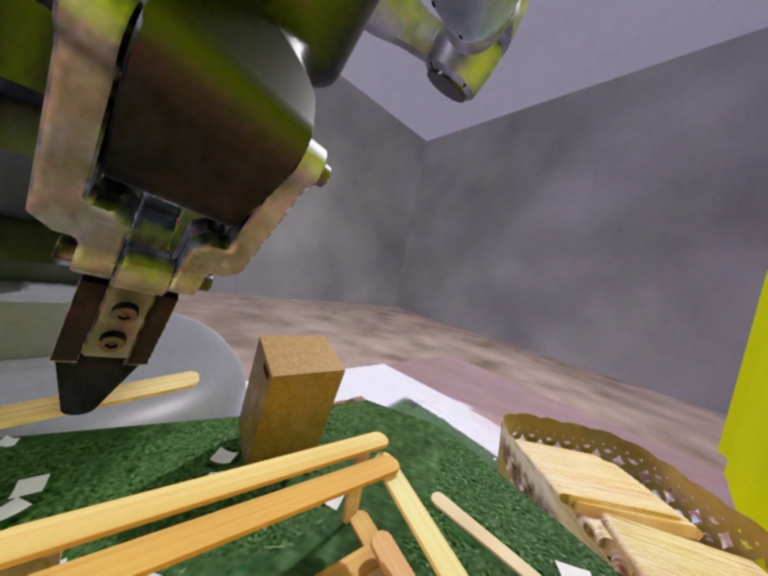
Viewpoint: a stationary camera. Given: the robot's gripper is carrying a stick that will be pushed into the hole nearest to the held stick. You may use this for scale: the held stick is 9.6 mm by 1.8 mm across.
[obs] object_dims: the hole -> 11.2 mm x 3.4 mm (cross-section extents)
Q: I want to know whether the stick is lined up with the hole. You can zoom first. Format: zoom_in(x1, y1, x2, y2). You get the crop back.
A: zoom_in(60, 260, 300, 500)
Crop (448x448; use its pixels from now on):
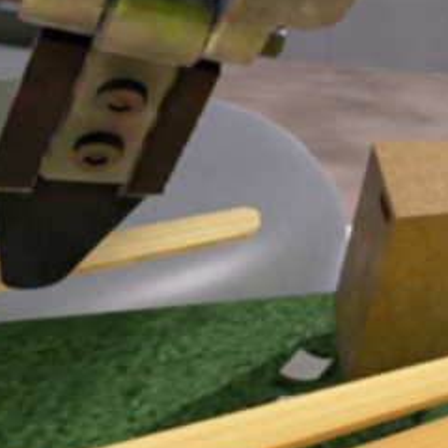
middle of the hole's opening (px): (384, 206)
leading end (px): (259, 220)
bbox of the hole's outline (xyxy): [378, 187, 389, 226]
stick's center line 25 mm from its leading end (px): (108, 249)
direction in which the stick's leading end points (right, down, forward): [0.84, -0.05, 0.54]
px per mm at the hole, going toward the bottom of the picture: 4.0
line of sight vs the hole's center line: 75°
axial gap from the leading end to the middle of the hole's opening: 26.6 mm
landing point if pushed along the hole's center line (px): (382, 210)
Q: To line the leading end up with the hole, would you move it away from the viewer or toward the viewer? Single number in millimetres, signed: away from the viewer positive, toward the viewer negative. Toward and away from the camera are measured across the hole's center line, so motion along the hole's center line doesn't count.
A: -1.7
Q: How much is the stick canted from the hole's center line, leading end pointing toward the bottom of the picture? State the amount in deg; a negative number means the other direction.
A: -8
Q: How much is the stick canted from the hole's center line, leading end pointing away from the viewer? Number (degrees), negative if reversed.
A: -8
